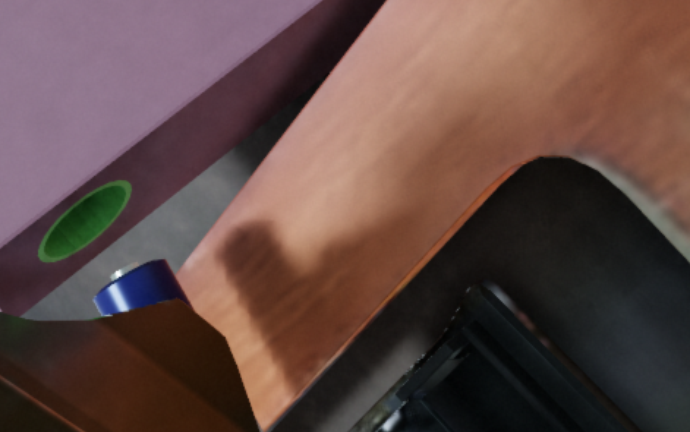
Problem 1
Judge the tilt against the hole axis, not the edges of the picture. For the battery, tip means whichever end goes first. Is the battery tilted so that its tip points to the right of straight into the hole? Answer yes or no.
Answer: yes

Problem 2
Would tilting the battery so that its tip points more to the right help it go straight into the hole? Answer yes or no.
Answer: no

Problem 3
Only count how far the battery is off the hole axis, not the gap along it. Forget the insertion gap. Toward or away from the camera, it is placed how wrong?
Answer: Too far away from the camera

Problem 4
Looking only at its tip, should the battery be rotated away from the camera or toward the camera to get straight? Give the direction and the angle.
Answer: Away from the camera, 10.9°
